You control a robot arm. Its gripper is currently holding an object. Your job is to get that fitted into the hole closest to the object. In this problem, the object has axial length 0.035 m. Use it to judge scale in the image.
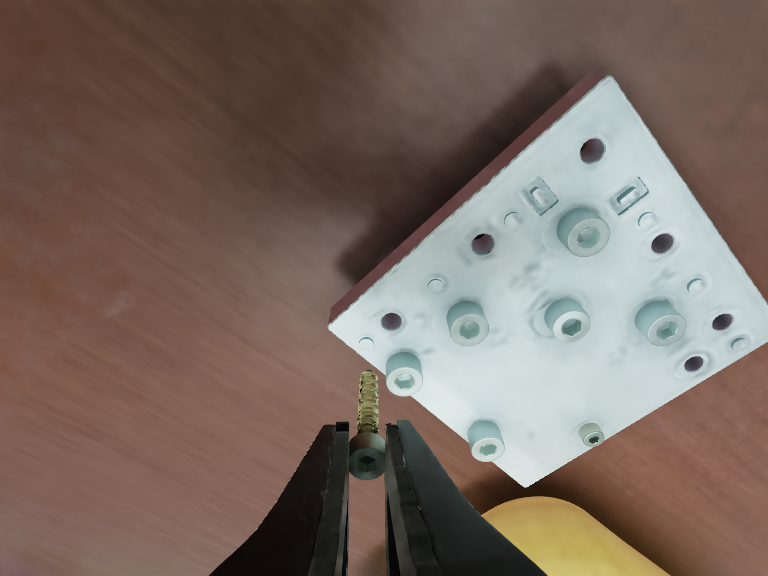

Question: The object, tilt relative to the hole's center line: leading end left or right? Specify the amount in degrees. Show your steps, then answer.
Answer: Leading end at [369, 375]
30 mm back along its center line: [367, 447]
If it were straight, that would be at [366, 464]
The difference has a component of 1.2 px right
At about 4.72 px/mm, that's 1.2 / 4.72 = 0.3 mm
Its tail end leans asin(0.3 / 30) = 1° that way, so its leading end points left
So: Left, 1 degree

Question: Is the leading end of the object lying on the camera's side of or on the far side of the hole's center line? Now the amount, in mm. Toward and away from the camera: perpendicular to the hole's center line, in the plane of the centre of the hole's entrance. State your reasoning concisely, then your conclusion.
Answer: Leading end at [369, 375], hole at [391, 321]
Gap along the axis ≈ 30.5 mm
Pushed straight in, it lands at [370, 317]
Its miss has a component of 4.8 px towards the camera
Scale that way ≈ 2.58 px/mm
Offset = 4.8 / 2.58 = 1.9 mm
So: Camera's side, 1.9 mm

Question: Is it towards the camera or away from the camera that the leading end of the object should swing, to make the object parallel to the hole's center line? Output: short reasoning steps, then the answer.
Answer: Leading end at [369, 375]
30 mm back along its center line: [367, 447]
If it were straight, that would be at [366, 464]
The difference has a component of 15.5 px towards the camera
At about 3.38 px/mm, that's 15.5 / 3.38 = 4.6 mm
Its tail end leans asin(4.6 / 30) = 9° that way, so its leading end points away from the camera
So: Towards

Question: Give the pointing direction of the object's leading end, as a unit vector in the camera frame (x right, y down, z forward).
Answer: [-0.02, -0.32, 0.95]

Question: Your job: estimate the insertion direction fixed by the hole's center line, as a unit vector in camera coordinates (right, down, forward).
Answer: [-0.01, -0.46, 0.89]

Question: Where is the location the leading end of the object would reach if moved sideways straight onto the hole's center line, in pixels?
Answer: [394, 380]
